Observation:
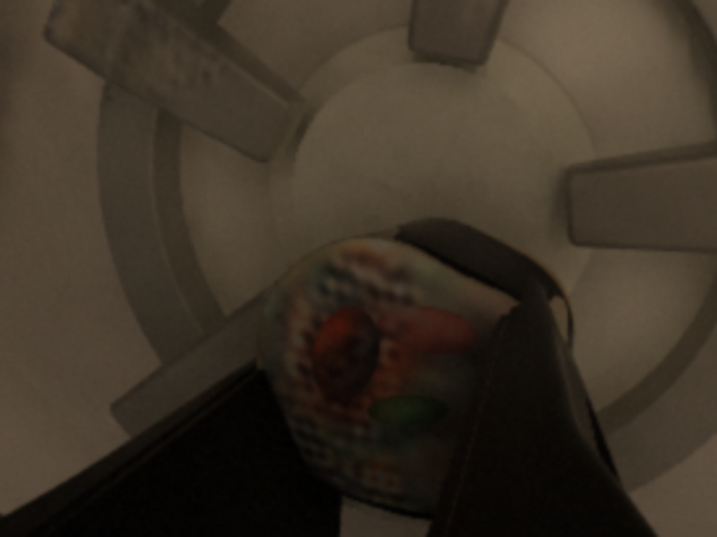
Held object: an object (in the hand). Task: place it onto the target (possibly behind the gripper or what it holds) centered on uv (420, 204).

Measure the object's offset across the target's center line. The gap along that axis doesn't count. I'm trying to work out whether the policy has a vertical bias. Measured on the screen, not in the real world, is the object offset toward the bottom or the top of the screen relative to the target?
Bottom
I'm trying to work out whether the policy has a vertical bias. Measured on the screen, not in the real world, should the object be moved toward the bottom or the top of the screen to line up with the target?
Top
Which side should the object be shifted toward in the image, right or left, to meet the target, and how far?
Left, 8.1 mm
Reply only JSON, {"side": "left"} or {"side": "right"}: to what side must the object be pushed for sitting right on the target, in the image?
{"side": "left"}
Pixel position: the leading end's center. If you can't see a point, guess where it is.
[456, 334]
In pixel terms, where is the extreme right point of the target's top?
[562, 208]
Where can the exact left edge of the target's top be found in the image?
[289, 199]
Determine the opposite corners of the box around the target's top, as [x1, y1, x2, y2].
[290, 62, 562, 334]
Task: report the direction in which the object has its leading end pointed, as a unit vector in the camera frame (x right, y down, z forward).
[0.16, -0.19, 0.97]
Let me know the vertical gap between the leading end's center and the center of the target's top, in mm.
15.5
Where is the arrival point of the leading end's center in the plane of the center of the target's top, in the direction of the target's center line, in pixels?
[472, 296]
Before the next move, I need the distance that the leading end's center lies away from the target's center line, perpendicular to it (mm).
16.5
